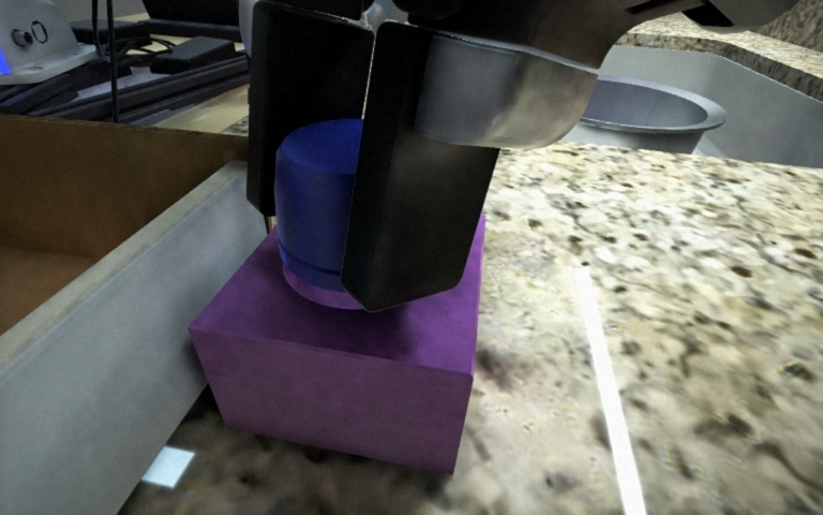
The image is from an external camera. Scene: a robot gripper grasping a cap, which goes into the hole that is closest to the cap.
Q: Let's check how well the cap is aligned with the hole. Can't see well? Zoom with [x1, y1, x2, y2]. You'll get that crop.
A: [230, 80, 520, 370]
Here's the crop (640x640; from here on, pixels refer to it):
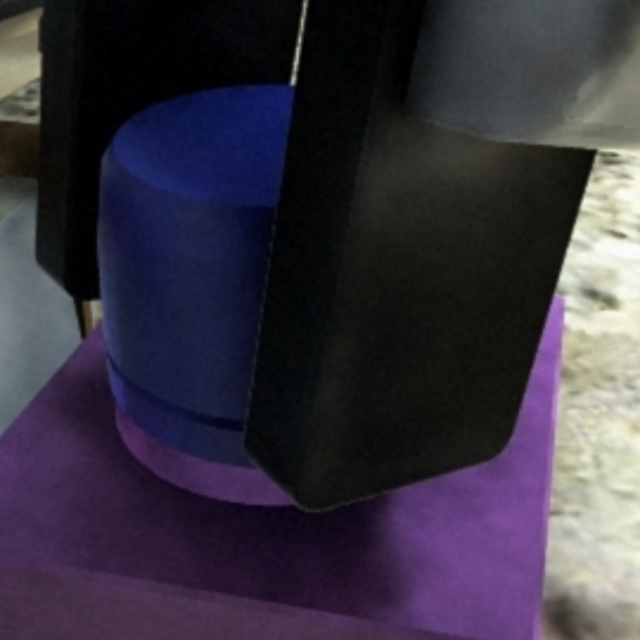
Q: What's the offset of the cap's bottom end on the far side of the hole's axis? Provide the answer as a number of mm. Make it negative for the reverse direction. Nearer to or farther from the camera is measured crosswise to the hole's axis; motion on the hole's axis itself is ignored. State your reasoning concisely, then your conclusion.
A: Bottom at (290,364), hole at (285,392)
Gap along the axis ≈ 6.5 mm
Pushed straight in, it lands at (292,419)
Its miss has a component of 27.0 px nearer to the camera
Scale that way ≈ 6.19 px/mm
Offset = 27.0 / 6.19 = 4.4 mm
Answer: -4.4
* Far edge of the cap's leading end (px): (286,277)
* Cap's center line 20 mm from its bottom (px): (282,156)
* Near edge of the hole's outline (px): (289,507)
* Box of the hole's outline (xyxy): [115, 308, 449, 505]
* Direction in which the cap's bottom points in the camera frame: [-0.04, 0.80, 0.60]
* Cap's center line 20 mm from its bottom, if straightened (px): (283,155)
